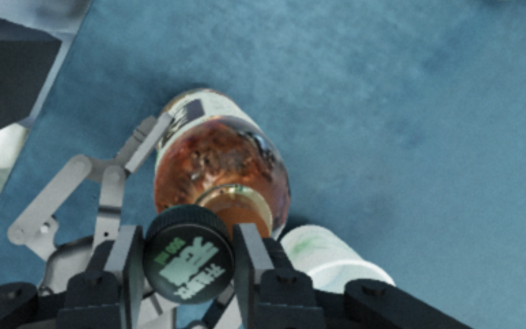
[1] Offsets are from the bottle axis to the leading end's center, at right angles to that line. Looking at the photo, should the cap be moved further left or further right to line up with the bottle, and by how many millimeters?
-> Further right, 17 mm
